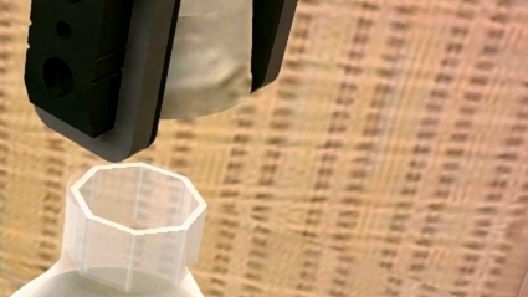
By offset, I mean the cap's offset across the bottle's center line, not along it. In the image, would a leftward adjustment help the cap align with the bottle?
Yes
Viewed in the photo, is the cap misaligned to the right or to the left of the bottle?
Right
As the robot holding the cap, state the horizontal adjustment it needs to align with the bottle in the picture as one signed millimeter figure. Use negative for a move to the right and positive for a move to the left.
+1.2 mm
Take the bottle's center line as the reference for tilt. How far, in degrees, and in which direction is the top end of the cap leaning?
7° to the left
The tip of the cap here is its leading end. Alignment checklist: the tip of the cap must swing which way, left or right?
left
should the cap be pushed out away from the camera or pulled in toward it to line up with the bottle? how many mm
pushed out away from the camera, 2.0 mm
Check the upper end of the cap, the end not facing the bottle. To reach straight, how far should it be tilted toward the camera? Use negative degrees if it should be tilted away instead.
5°
